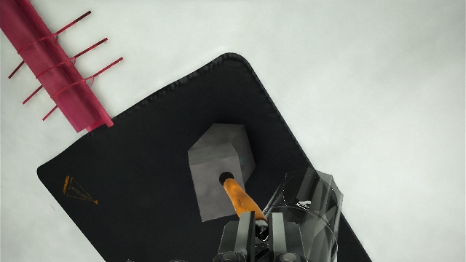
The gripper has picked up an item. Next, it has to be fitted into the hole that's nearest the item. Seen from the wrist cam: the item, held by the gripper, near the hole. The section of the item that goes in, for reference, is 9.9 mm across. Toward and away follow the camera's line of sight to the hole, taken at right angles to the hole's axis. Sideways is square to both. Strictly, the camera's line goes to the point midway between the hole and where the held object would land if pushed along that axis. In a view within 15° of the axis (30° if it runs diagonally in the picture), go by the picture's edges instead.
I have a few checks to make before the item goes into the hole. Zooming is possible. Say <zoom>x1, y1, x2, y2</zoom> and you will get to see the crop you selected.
<zoom>180, 130, 280, 230</zoom>
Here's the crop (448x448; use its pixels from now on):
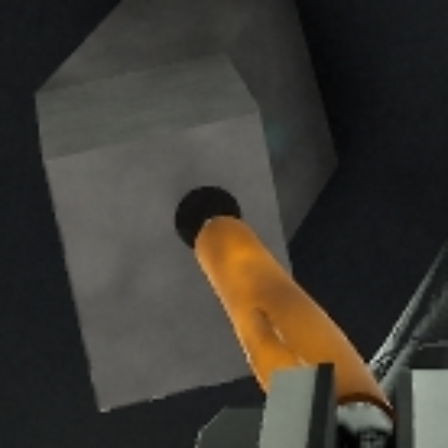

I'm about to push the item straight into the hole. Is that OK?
Not yet. Tilt the item's rear end 3 degrees left and 6 degrees away from the camera, pivoting on its leading end. Then guide it straight in.

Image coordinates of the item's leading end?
(211, 225)

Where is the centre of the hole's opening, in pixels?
(208, 219)

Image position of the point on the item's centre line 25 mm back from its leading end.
(230, 254)

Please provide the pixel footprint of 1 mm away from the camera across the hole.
5.5

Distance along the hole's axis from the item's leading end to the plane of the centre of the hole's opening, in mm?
2.3 mm

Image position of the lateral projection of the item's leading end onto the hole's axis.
(209, 223)

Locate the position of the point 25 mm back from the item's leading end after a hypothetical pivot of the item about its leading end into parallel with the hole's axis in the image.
(230, 272)

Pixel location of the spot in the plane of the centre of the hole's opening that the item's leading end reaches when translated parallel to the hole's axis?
(209, 221)
